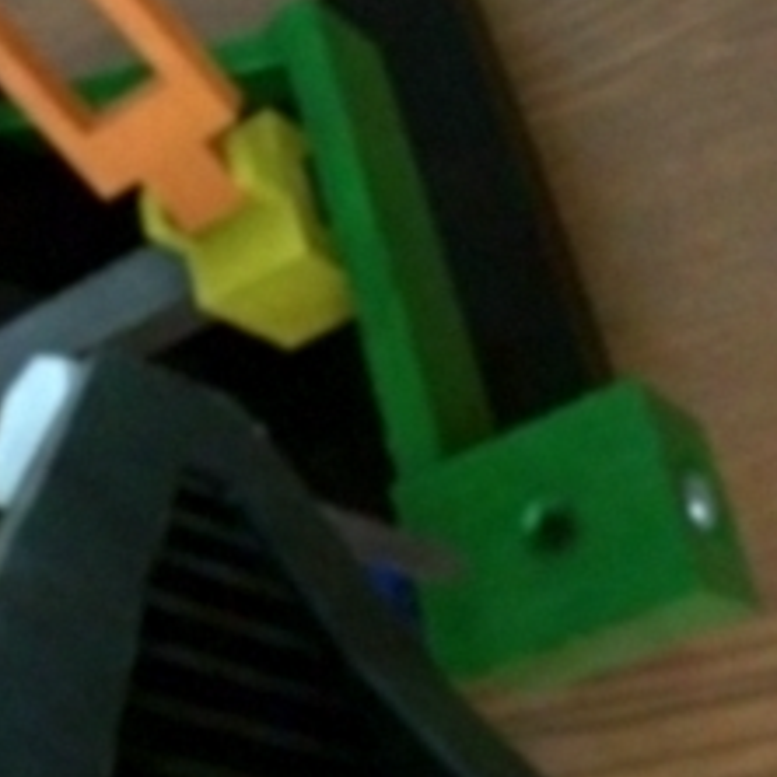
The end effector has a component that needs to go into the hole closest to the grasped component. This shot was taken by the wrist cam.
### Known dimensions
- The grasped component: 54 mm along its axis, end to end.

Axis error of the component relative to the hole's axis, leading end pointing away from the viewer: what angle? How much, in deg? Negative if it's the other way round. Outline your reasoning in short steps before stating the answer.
Leading end at [465, 570]
50 mm back along its center line: [64, 445]
If it were straight, that would be at [183, 493]
The difference has a component of 153.2 px away from the viewer
At about 8.8 px/mm, that's 153.2 / 8.8 = 17.4 mm
Its rear end leans asin(17.4 / 50) = 20° that way, so its leading end points toward the viewer
Answer: -20
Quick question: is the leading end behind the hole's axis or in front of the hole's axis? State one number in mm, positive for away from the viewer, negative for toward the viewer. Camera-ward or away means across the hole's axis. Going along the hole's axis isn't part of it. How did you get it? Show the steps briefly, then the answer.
Leading end at [465, 570], hole at [551, 529]
Gap along the axis ≈ 22.1 mm
Pushed straight in, it lands at [546, 591]
Its miss has a component of 14.0 px toward the viewer
Scale that way ≈ 7.38 px/mm
Offset = 14.0 / 7.38 = 1.9 mm
Answer: -1.9
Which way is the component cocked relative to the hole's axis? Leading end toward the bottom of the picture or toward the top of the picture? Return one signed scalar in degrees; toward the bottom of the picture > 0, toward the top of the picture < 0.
0
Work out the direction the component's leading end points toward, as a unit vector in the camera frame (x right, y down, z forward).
[0.84, 0.34, 0.42]
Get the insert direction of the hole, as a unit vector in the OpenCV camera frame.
[0.64, 0.30, 0.71]
